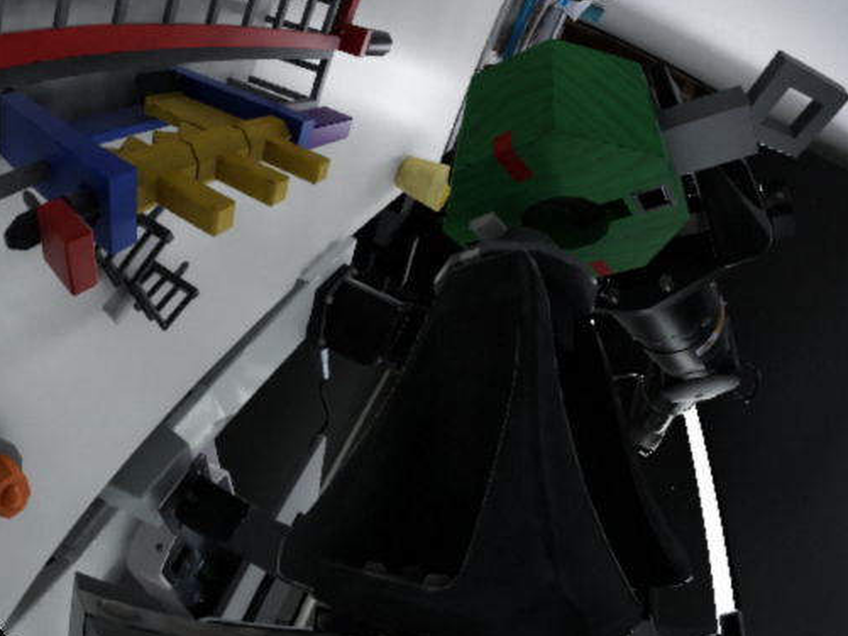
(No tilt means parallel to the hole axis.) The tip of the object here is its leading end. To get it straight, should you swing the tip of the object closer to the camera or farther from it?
closer

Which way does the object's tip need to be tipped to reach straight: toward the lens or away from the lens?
Toward the lens, by 8°.

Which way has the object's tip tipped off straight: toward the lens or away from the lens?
Away from the lens, by 8°.

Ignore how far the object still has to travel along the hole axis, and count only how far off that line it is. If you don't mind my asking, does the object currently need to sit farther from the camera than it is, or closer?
closer

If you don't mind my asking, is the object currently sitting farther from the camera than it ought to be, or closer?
farther

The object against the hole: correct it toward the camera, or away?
toward the camera

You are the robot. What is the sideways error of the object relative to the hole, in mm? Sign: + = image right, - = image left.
-13.2 mm

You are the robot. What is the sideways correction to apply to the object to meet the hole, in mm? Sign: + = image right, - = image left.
+13.2 mm
